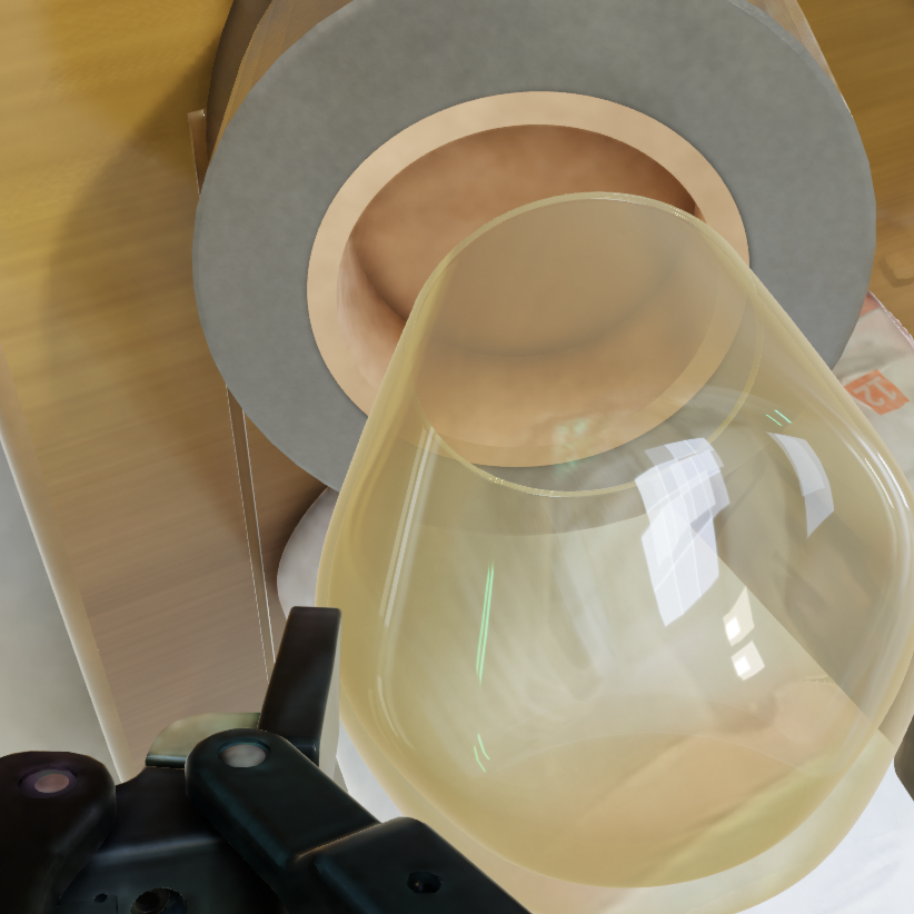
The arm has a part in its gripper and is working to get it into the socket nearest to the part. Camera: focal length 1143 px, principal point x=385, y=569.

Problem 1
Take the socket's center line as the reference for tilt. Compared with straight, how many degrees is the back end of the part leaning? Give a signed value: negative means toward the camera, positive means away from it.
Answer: -4°
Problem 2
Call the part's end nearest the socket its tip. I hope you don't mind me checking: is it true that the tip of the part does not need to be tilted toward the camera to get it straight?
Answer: No
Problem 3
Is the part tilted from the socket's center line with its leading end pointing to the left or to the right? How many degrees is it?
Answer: Left, 1°
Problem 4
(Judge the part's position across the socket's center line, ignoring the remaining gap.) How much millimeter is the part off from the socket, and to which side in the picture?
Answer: 10.8 mm to the right
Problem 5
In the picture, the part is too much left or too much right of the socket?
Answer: Too much right
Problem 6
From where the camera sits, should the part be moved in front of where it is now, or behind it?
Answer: behind
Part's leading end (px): x=580, y=358
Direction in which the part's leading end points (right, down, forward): [0.05, -0.69, 0.73]
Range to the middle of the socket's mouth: 26.5 cm
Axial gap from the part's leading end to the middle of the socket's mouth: 36.0 mm
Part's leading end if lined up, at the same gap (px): x=529, y=408
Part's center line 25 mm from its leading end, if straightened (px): x=588, y=443
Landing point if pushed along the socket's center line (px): x=570, y=256
